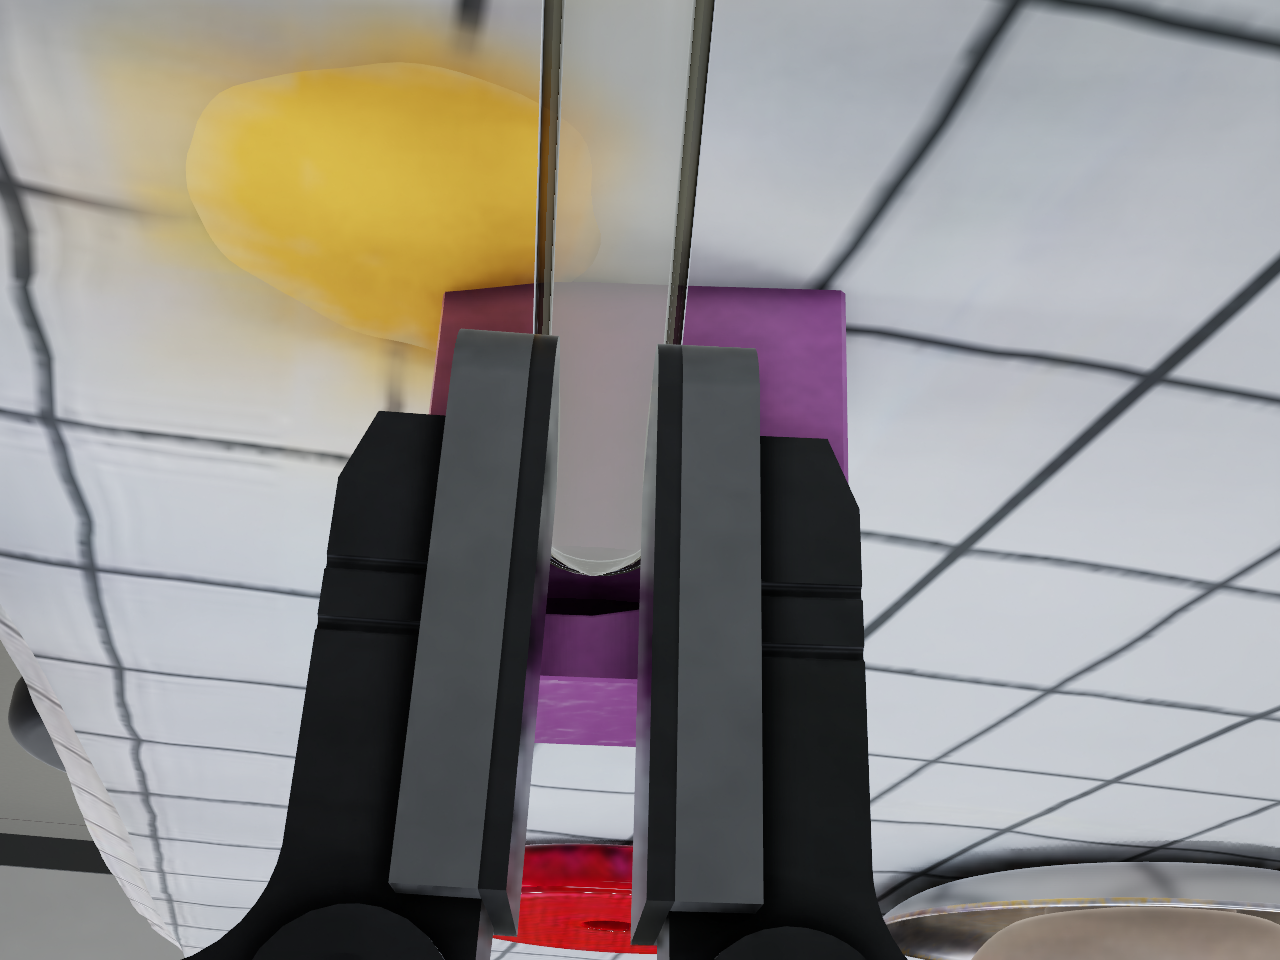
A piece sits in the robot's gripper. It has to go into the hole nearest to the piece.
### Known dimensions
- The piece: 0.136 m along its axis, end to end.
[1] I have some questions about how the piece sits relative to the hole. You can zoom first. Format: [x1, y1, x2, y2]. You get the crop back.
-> [360, 280, 810, 730]
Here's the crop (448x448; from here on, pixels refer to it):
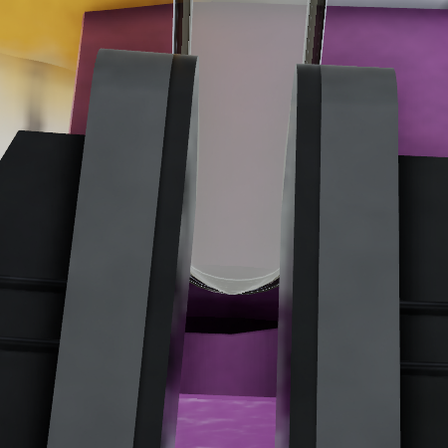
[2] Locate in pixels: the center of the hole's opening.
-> [209, 298]
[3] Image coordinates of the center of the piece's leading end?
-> [231, 292]
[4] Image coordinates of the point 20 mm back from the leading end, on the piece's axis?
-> [241, 141]
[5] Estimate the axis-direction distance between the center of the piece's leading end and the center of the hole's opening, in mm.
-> 2.5
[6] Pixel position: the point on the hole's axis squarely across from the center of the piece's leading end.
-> [208, 287]
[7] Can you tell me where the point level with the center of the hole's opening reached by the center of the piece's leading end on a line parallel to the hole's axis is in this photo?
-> [232, 303]
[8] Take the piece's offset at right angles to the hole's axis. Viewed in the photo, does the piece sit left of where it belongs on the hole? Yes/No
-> No
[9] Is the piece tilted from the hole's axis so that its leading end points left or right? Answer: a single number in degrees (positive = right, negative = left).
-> -5.8
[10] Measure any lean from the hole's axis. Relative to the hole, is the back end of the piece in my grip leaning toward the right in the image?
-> Yes
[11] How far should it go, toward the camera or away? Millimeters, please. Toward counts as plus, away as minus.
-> -0.7 mm
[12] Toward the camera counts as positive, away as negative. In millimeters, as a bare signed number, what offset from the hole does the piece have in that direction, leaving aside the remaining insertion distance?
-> 0.7
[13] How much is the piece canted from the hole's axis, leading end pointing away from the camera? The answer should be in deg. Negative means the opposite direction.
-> -11.4
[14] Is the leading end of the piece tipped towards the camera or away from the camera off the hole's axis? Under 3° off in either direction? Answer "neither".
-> towards
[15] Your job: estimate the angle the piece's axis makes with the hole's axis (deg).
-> 12.8
